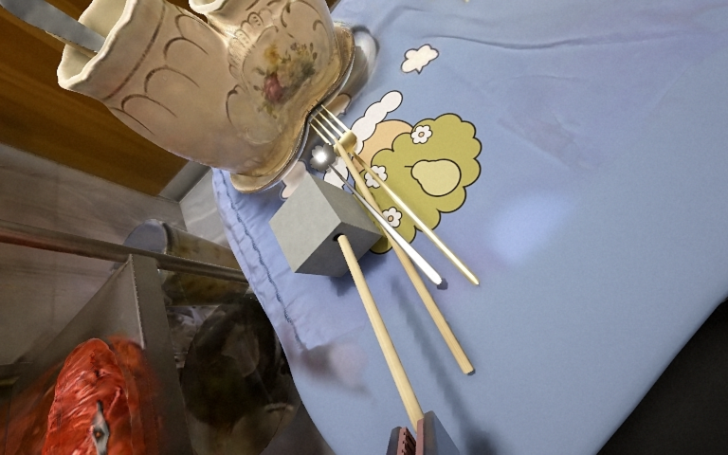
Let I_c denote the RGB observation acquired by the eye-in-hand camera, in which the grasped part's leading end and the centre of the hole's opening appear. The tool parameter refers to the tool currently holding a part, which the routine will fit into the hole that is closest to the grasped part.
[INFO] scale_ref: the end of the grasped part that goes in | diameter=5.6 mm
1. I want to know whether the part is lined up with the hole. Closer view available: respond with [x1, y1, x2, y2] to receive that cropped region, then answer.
[300, 180, 400, 280]
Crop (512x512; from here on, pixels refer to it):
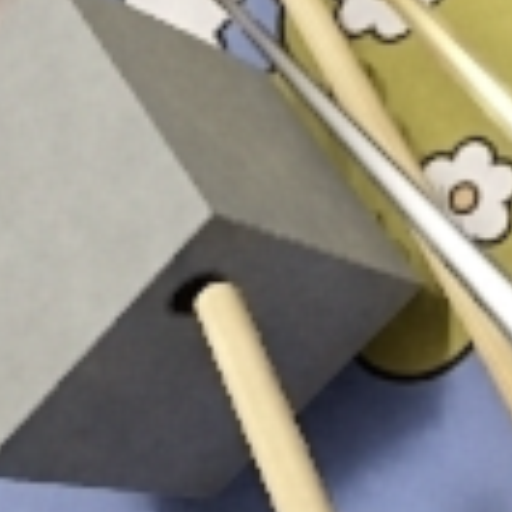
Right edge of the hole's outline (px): [219, 279]
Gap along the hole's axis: 9.6 mm
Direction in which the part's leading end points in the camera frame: [-0.37, -0.76, 0.53]
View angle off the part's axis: 58°
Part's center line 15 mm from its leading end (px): [258, 398]
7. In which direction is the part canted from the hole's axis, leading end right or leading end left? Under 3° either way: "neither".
Right
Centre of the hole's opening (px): [195, 294]
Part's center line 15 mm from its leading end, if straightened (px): [275, 389]
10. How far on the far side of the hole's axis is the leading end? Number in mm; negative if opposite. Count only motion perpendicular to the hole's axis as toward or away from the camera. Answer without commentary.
-13.4
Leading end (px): [214, 292]
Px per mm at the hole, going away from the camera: 4.2
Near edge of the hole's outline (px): [187, 281]
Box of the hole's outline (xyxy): [170, 274, 220, 313]
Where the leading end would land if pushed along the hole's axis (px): [177, 235]
